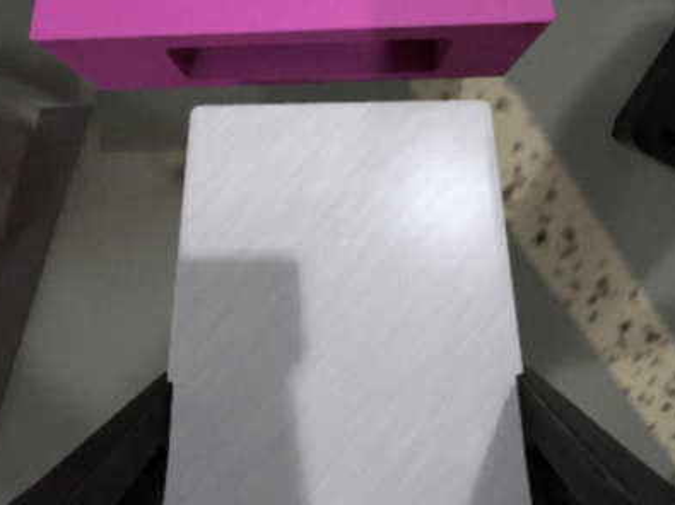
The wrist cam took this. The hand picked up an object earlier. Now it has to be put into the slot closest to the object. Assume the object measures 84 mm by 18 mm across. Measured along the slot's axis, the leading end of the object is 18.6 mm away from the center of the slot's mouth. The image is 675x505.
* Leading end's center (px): (338, 112)
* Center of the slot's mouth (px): (310, 60)
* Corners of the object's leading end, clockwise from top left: (189, 102), (490, 96), (469, 120), (210, 125)
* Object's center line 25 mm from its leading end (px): (340, 194)
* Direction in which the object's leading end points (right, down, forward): [-0.01, -0.97, 0.24]
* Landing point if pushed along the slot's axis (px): (336, 56)
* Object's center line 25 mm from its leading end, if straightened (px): (341, 194)
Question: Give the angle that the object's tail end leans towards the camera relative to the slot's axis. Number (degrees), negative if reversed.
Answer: +1
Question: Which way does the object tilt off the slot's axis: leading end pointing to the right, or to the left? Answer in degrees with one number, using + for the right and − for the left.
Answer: +1
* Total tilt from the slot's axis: 1°
